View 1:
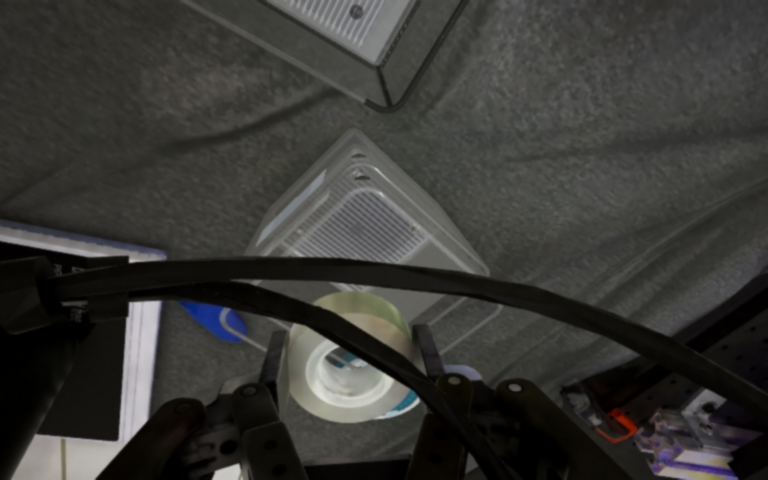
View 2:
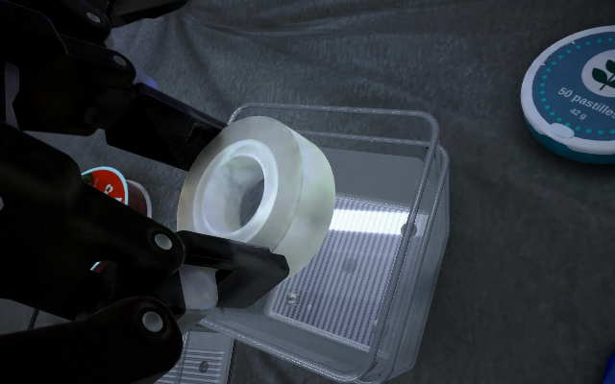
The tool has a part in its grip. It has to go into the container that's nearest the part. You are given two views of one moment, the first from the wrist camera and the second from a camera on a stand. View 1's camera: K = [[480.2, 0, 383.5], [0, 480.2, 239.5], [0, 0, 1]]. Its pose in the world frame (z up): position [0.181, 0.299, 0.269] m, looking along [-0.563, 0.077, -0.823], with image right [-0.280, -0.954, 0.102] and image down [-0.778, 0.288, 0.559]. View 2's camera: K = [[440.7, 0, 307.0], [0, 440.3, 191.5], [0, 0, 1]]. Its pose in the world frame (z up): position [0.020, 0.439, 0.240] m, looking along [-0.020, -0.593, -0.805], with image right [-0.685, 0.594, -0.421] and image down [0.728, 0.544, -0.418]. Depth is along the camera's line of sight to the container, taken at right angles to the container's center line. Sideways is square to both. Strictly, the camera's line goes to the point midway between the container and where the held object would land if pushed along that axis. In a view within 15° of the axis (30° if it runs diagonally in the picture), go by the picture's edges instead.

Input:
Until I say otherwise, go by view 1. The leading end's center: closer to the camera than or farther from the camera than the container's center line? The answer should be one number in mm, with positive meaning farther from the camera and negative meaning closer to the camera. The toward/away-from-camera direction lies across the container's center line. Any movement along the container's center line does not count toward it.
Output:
0
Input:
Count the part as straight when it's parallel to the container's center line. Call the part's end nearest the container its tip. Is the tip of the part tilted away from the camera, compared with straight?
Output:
Yes
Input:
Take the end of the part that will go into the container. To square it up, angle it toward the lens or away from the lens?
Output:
Toward the lens
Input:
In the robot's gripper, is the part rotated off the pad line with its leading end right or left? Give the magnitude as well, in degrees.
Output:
0 degrees
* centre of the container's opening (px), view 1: [365, 313]
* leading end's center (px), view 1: [350, 345]
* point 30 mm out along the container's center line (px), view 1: [370, 362]
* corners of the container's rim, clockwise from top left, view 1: [217, 322], [365, 184], [505, 306], [365, 405]
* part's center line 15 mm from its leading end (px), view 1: [351, 366]
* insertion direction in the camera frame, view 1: [-0.10, -0.56, 0.82]
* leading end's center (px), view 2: [270, 208]
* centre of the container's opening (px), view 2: [285, 212]
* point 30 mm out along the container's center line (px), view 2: [244, 178]
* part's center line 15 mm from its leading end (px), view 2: [240, 196]
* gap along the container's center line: 18 mm
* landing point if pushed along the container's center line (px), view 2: [293, 227]
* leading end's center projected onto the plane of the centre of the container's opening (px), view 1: [348, 316]
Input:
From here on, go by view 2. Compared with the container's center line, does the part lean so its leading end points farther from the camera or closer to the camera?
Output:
closer
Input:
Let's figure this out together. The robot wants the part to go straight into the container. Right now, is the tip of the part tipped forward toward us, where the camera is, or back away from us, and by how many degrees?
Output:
Forward toward us, 4 degrees.
